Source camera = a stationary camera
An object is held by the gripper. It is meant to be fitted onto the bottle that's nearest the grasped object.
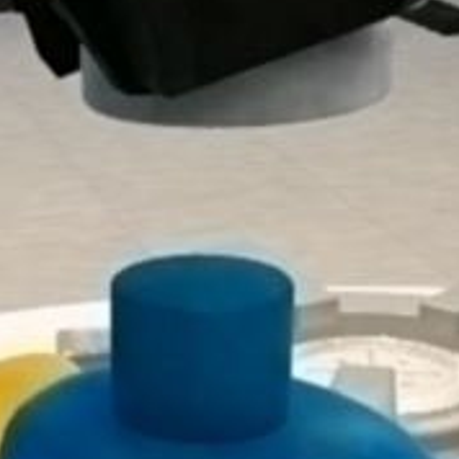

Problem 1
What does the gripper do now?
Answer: Move the object 3 mm left. Then slide it straight on.
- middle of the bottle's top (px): (200, 279)
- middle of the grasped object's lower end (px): (233, 94)
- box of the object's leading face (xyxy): [82, 64, 393, 130]
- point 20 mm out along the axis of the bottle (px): (201, 51)
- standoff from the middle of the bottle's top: 16 mm
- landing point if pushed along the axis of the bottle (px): (231, 276)
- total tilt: 1 degree
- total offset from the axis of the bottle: 3 mm
